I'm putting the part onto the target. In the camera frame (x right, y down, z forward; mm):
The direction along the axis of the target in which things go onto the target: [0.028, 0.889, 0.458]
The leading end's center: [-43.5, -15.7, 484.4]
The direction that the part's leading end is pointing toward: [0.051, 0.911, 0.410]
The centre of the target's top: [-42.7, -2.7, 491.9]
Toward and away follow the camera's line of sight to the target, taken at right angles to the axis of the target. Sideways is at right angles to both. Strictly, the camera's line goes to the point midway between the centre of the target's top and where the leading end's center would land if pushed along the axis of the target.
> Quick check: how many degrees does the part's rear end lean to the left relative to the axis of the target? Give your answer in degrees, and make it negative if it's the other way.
1
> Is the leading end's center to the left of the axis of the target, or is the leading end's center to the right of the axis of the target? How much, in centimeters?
Left, 0.04 cm
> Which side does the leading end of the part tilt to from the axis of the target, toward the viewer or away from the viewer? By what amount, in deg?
Toward, 3°
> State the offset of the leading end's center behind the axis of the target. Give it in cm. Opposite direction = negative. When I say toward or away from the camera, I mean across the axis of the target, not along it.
-0.06
